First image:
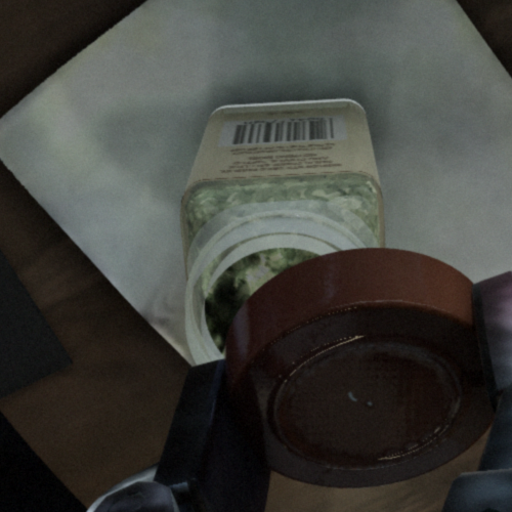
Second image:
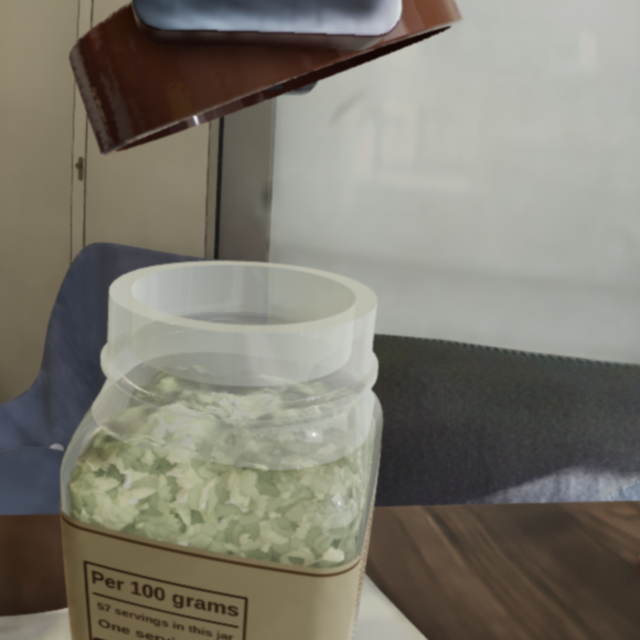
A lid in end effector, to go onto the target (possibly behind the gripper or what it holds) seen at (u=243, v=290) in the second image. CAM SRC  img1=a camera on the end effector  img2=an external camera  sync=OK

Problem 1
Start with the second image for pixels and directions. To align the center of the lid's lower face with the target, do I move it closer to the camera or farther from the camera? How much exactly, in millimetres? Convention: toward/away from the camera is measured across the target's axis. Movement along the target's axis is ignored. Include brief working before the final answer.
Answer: The second image: leading end at (284, 89), target at (243, 290)
The first image: leading end at (360, 348), target at (285, 326)
Let g be the gap along the axis, d the offset away from the second image's camera, and s the offset to the right in the second image
s ≈ 4.0 mm
In the second image it looks 23.3 mm out along the axis: 0.96 g + 0.26 d - 0.01 s = 23.3
In the first image it looks 12.5 mm across the axis (right is positive): -0.95 d - 0.32 s = 12.5
Solving: g = 28.2 mm, d = -14.5 mm
Answer: farther, 14.5 mm
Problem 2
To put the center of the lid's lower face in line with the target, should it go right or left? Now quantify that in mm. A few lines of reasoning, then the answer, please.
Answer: Leading end at (284, 89), target at (243, 290)
Gap along the axis ≈ 28.2 mm
Pushed straight on, it lands at (272, 323)
Its miss has a component of 30.6 px right
Scale that way ≈ 7.63 px/mm
Offset = 30.6 / 7.63 = 4.0 mm
Answer: left, 4.0 mm
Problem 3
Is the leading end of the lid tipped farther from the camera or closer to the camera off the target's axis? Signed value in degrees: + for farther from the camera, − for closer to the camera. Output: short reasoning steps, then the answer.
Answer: If it were straight, the lid would be seen about 91° from end-on
It's seen about 91° from end-on
Its back end leans 91 - 91 = 0°
Answer: 0
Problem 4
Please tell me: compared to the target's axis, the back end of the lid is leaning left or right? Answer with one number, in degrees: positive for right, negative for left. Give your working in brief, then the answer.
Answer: Leading end at (284, 89)
10 mm back along its center line: (254, 10)
If it were straight, that would be at (287, 5)
The difference has a component of 33.2 px left
At about 8.51 px/mm, that's 33.2 / 8.51 = 3.9 mm
Its back end leans asin(3.9 / 10) = 23° that way, so its leading end points right
Answer: -23
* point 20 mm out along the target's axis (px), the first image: (283, 371)
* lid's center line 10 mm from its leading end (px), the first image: (368, 393)
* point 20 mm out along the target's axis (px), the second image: (250, 149)
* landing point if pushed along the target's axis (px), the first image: (353, 287)
